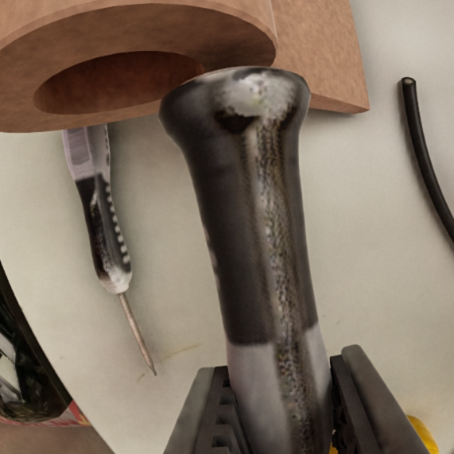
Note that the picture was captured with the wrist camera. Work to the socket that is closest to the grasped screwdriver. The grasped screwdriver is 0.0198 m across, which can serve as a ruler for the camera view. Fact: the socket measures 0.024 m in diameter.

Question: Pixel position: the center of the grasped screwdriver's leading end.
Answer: [231, 88]
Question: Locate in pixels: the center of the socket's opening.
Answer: [118, 88]
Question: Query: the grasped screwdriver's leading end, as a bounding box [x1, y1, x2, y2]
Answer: [157, 57, 304, 110]
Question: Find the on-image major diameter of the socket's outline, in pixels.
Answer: 173 px
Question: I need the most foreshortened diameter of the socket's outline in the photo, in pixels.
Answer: 55 px
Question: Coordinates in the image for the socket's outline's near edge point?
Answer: [96, 57]
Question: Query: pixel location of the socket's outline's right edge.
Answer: [204, 72]
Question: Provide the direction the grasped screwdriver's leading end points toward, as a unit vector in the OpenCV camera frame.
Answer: [-0.16, -0.96, -0.24]
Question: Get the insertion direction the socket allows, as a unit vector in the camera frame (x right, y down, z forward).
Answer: [-0.14, -0.95, -0.30]
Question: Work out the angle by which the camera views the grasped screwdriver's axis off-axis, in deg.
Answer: 71°
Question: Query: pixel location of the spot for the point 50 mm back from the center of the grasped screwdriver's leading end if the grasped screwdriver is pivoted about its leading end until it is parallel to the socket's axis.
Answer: [278, 402]
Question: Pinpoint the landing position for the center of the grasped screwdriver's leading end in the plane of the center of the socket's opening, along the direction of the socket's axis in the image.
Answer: [227, 63]
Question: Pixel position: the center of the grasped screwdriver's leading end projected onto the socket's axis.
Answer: [121, 111]
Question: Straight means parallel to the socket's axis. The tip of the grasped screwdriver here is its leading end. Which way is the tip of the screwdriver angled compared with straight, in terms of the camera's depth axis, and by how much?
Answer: Away from the camera, 4°
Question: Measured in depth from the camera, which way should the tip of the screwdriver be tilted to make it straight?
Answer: Toward the camera
